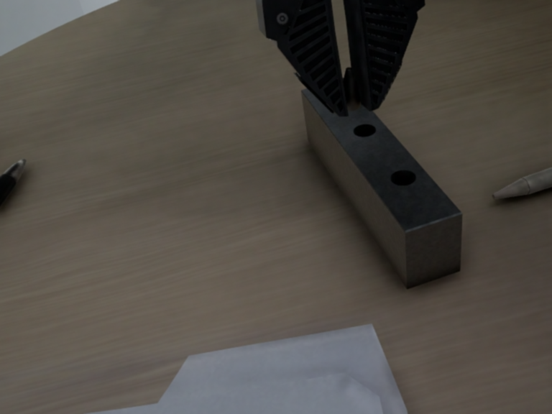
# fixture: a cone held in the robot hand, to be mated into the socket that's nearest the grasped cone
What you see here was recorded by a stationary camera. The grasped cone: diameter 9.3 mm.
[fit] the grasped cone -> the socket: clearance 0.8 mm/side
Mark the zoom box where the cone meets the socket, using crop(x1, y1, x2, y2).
crop(290, 40, 410, 160)
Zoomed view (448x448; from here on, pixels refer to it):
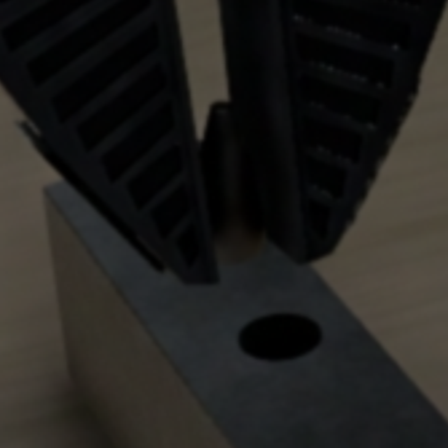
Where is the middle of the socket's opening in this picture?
x=279, y=336
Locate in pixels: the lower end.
x=228, y=242
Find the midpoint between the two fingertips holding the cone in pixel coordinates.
x=229, y=237
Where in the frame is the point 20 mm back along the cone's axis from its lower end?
x=220, y=106
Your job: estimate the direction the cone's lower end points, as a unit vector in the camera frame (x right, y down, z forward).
[0.12, 0.71, 0.69]
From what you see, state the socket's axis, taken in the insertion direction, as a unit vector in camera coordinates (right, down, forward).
[0.15, 0.76, 0.63]
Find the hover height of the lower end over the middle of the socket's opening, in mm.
15.4 mm
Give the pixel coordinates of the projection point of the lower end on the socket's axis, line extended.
x=271, y=234
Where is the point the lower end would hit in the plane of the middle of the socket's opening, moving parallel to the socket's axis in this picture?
x=237, y=345
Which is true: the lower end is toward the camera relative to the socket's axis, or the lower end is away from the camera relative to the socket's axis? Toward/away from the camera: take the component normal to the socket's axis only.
toward
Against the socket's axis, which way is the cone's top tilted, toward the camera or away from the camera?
toward
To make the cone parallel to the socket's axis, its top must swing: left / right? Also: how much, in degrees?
left, 2°
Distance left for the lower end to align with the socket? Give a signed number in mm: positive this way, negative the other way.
-5.5
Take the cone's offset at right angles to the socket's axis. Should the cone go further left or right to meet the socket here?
right
